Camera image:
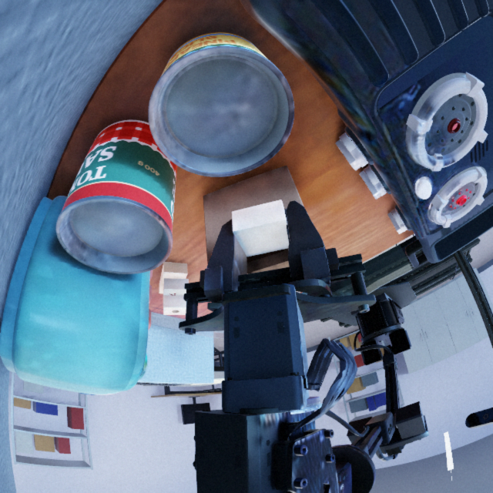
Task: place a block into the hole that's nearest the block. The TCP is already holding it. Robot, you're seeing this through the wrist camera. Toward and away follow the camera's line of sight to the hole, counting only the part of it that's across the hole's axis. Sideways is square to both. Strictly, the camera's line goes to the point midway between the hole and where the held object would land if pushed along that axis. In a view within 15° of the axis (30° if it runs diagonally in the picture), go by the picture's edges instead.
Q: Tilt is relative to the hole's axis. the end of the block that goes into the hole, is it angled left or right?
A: left
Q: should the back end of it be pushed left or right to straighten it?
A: left
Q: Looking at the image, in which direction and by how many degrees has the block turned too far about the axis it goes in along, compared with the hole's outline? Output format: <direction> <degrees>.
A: clockwise 5
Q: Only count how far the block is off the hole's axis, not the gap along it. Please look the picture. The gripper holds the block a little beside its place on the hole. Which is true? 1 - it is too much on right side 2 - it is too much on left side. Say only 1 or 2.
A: 1
